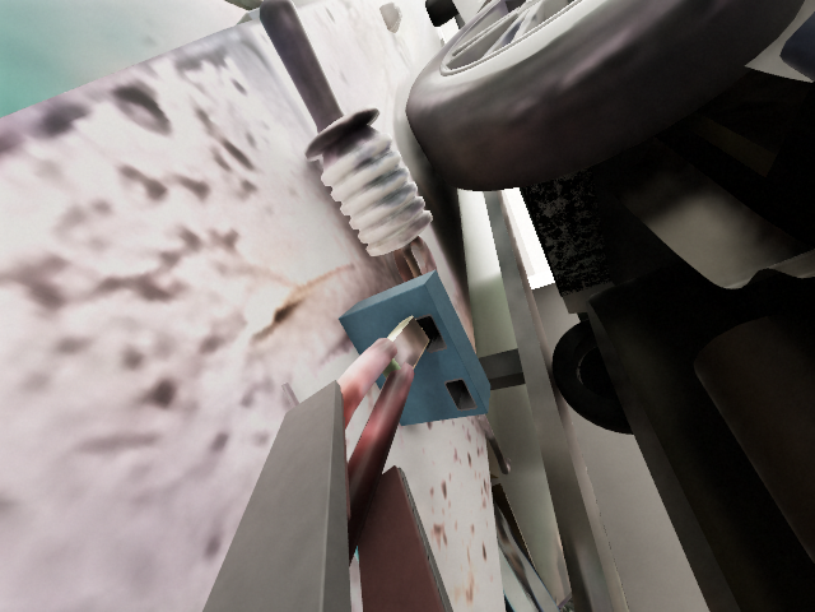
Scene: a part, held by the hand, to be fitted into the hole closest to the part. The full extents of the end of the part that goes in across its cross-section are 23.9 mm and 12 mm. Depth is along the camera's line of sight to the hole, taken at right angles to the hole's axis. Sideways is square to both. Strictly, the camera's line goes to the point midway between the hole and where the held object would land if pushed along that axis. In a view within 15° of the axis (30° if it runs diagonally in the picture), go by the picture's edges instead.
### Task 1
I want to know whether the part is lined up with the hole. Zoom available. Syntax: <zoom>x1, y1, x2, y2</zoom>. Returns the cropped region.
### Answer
<zoom>350, 260, 490, 400</zoom>
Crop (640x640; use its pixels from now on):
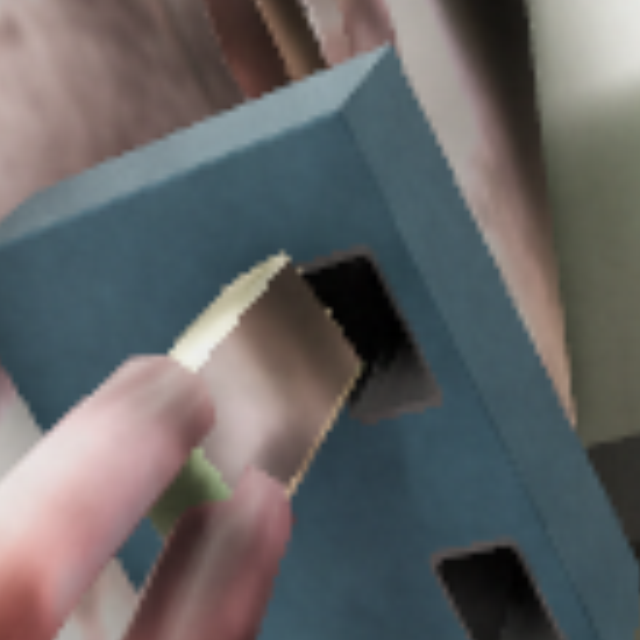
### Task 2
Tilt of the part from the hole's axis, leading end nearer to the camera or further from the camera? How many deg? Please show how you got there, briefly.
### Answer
If it were straight, the part would be seen about 34° from end-on
It's seen about 30° from end-on
Its tail end leans 34 - 30 = 4° nearer to the camera, so its leading end points further from the camera
Final answer: further, 4 degrees
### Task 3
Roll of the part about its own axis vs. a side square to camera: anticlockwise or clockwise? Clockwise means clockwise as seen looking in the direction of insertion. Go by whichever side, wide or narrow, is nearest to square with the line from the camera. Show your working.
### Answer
Across its leading end, its midline runs from (255, 266) to (334, 368)
Square to the camera, that would run from (236, 287) to (353, 348)
So it's rolled about 28° clockwise
Final answer: clockwise
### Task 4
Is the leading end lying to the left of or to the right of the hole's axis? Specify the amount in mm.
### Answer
left, 10.7 mm
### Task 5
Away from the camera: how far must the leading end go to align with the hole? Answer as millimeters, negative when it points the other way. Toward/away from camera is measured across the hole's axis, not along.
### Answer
3.0
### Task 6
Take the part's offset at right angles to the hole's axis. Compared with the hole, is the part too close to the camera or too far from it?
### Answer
Too close
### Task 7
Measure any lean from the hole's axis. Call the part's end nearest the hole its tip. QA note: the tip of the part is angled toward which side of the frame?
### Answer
Left
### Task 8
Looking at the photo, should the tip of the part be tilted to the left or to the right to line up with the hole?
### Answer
To the right.
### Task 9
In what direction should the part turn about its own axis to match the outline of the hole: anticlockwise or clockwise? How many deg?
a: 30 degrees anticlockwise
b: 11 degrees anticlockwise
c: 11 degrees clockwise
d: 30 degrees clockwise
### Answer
c
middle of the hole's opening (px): (362, 337)
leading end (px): (295, 317)
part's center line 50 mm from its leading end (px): (197, 504)
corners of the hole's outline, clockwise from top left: (285, 280), (367, 252), (439, 395), (357, 418)
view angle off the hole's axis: 33 degrees
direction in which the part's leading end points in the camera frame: [0.26, -0.37, 0.89]
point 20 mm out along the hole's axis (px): (328, 403)
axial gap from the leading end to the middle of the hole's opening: 9.2 mm
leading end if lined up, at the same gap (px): (347, 366)
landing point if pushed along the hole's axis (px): (311, 290)
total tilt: 4 degrees
